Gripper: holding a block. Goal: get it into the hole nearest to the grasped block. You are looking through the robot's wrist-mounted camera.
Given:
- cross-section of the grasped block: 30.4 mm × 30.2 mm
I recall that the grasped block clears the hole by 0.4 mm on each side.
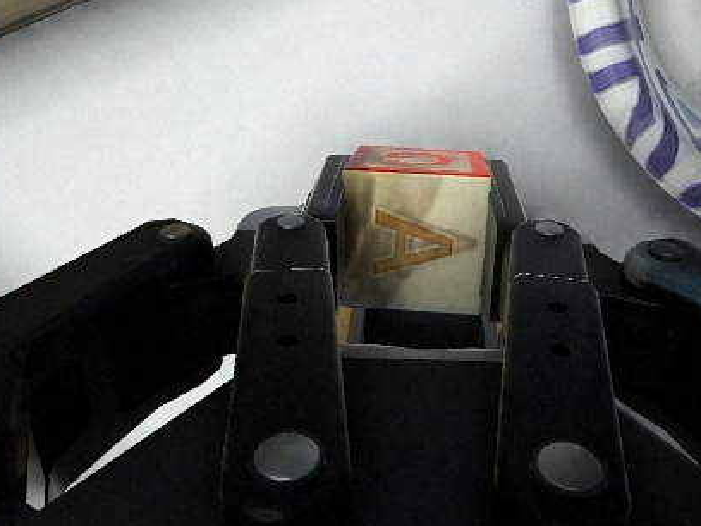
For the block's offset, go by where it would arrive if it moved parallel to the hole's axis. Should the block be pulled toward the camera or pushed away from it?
pulled

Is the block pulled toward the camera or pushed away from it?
pushed

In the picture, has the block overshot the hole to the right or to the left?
It has overshot to the left.

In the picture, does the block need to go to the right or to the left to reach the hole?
It needs to go to the right.

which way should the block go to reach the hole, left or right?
right

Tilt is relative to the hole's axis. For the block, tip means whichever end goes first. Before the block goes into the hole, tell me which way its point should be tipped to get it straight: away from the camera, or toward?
Away

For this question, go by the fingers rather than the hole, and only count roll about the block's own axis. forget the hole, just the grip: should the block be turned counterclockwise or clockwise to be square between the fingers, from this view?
counterclockwise

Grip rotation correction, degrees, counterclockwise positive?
+2°
